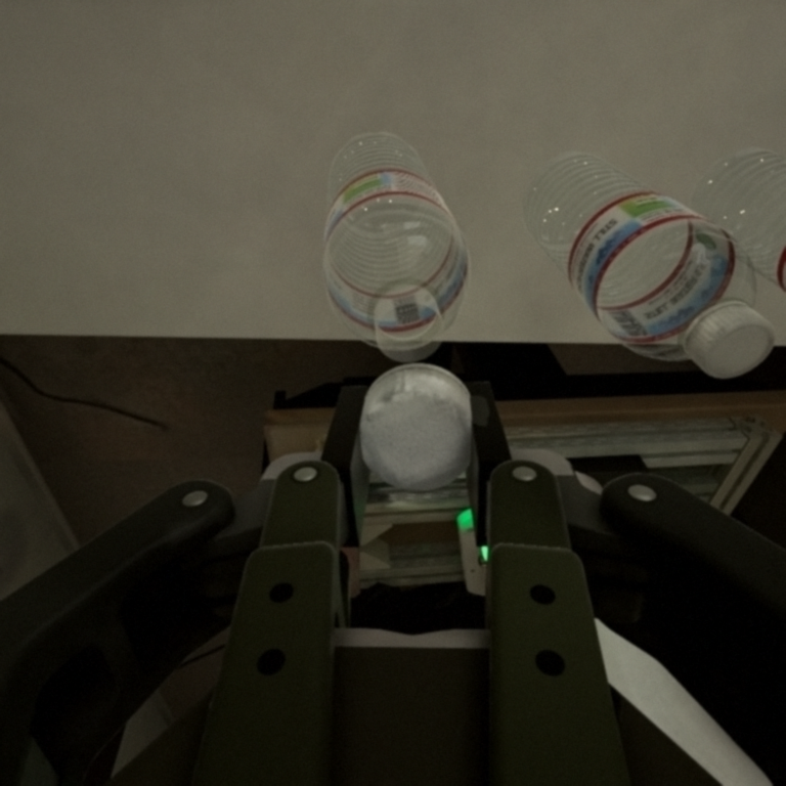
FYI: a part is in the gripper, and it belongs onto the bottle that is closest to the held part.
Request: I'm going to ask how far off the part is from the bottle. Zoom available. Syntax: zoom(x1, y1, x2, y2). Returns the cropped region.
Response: zoom(190, 130, 590, 530)
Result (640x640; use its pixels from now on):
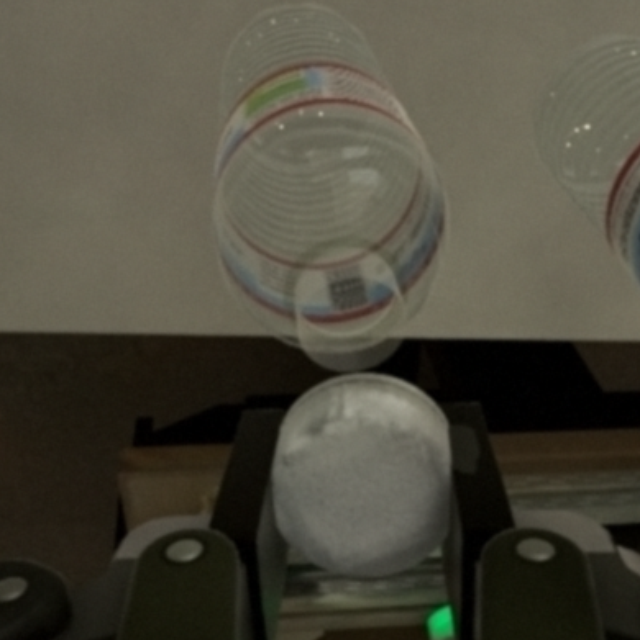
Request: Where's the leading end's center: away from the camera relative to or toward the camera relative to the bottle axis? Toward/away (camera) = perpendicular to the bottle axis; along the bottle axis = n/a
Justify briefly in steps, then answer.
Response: Leading end at (365, 454), bottle at (345, 296)
Gap along the axis ≈ 67.9 mm
Pushed straight on, it lands at (327, 260)
Its miss has a component of 38.9 px toward the camera
Scale that way ≈ 3.83 px/mm
Offset = 38.9 / 3.83 = 10.2 mm
Answer: toward
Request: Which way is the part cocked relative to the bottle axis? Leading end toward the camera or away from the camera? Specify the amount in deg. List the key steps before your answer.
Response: If it were straight, the part would be seen about 42° from end-on
It's seen about 29° from end-on
Its tail end leans 42 - 29 = 13° toward the camera, so its leading end points away from the camera
Answer: away, 13°
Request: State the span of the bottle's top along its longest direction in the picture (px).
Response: 126 px
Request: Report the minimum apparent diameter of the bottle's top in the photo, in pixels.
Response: 110 px
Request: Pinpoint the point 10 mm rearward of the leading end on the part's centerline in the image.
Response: (363, 487)
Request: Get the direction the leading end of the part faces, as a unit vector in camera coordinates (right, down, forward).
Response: [0.07, -0.44, 0.89]
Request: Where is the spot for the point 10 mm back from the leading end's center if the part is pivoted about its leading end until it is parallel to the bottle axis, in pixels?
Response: (373, 497)
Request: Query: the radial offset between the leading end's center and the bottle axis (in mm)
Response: 10.5 mm
